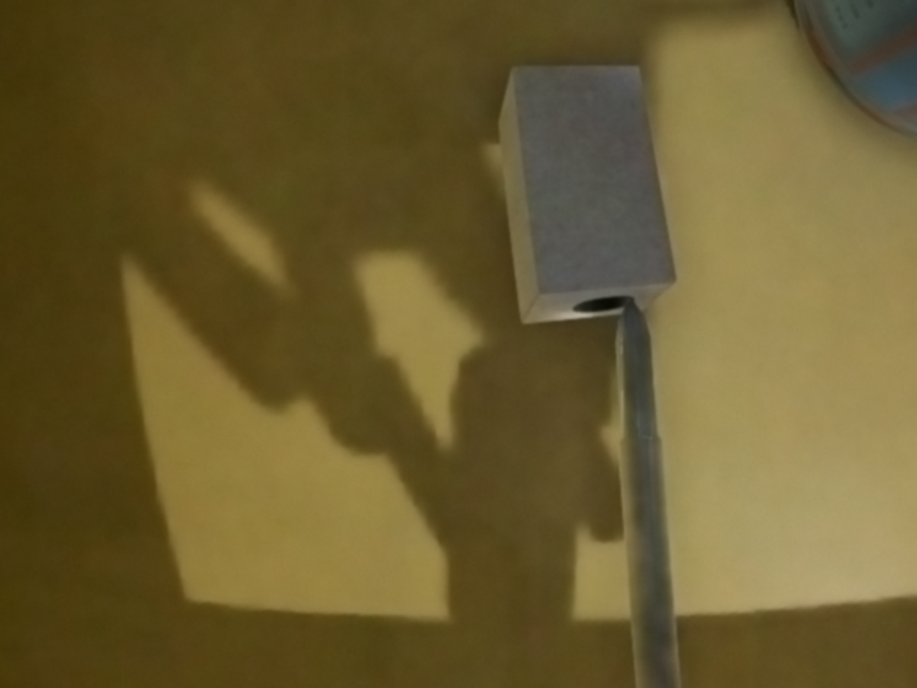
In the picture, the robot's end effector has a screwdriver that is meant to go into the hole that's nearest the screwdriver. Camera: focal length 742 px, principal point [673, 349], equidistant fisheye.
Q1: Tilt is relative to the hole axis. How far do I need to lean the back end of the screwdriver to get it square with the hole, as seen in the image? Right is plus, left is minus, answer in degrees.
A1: 5°
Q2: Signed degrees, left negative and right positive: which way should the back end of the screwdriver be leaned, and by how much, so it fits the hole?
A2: +5°
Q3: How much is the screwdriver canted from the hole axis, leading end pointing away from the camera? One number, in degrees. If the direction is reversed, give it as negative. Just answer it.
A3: 2
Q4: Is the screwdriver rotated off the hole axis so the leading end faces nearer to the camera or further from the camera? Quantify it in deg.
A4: 2° further
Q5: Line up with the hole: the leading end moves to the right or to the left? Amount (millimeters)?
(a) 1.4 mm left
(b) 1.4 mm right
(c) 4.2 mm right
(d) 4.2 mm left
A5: d
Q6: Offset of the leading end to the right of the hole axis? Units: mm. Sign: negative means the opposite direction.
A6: 4.2
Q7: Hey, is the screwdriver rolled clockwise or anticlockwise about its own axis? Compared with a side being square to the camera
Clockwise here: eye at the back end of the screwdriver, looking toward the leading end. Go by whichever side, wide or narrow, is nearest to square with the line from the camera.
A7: Clockwise
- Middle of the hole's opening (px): [603, 304]
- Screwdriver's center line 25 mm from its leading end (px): [641, 461]
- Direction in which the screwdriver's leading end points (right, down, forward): [-0.07, -0.98, 0.17]
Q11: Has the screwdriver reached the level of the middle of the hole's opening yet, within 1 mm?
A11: Yes
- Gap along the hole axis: 0.2 mm
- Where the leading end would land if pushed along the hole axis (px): [630, 301]
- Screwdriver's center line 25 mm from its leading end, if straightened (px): [656, 459]
